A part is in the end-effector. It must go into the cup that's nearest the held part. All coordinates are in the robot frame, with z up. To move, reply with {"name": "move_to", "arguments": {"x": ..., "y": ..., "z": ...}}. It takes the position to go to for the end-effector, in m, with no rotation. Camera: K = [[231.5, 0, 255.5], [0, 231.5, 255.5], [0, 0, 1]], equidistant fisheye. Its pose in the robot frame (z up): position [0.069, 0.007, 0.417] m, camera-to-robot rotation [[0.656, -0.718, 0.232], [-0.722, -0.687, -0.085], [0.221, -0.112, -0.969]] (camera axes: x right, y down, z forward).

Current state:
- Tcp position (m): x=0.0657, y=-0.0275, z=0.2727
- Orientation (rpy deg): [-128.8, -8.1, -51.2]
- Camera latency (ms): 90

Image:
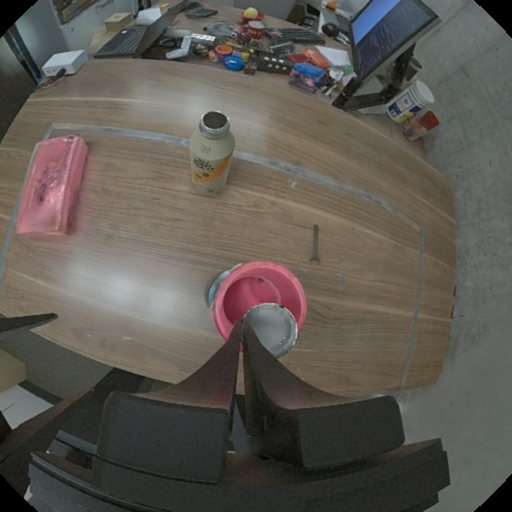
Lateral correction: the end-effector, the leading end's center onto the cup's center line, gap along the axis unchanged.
{"name": "move_to", "arguments": {"x": 0.0750, "y": -0.0185, "z": 0.2727}}
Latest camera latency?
90 ms
